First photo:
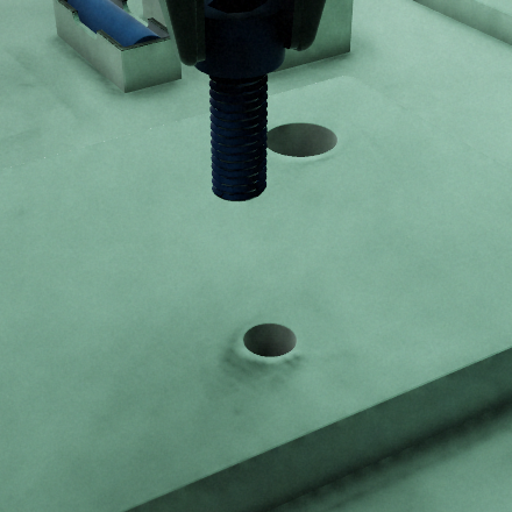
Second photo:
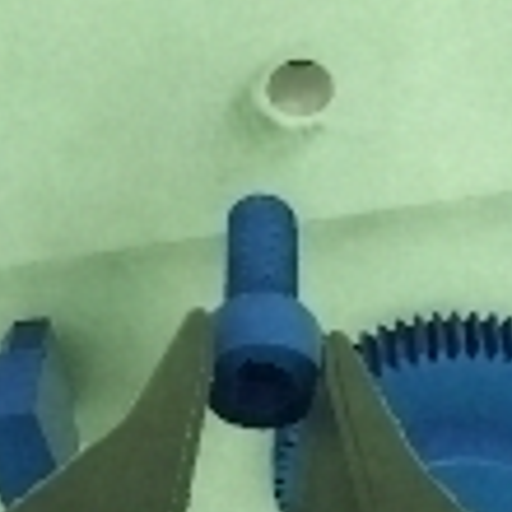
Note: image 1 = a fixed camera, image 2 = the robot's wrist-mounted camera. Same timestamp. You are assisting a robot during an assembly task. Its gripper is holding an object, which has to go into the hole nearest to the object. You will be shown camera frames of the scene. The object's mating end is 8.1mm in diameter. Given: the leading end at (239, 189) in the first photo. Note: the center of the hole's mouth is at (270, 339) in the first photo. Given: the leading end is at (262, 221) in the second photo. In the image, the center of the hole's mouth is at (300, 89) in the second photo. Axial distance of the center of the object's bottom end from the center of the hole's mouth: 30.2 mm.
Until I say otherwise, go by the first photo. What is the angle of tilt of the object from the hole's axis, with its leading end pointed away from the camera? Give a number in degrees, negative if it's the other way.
1

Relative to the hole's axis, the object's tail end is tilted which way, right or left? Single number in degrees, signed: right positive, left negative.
0

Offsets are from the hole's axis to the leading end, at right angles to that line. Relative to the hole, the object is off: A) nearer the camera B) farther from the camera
A

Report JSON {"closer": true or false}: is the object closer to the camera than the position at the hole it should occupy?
{"closer": true}

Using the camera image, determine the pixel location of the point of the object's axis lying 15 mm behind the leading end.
(238, 95)

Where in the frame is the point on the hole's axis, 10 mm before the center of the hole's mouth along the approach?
(270, 291)

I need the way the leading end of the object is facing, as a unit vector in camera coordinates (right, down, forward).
[0.04, 0.77, 0.63]

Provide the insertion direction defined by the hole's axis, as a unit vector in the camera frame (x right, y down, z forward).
[0.05, 0.78, 0.63]

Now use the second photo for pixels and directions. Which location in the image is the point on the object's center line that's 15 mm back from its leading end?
(262, 304)

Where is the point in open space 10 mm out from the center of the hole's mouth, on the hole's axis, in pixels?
(302, 129)

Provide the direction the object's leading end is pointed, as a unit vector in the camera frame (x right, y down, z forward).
[-0.04, -0.63, 0.77]

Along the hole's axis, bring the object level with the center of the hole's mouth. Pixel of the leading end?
(262, 88)

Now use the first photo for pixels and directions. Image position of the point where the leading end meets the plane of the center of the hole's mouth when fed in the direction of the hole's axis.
(241, 345)

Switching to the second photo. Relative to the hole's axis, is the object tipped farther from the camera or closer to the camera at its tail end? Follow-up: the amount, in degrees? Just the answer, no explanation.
1° farther
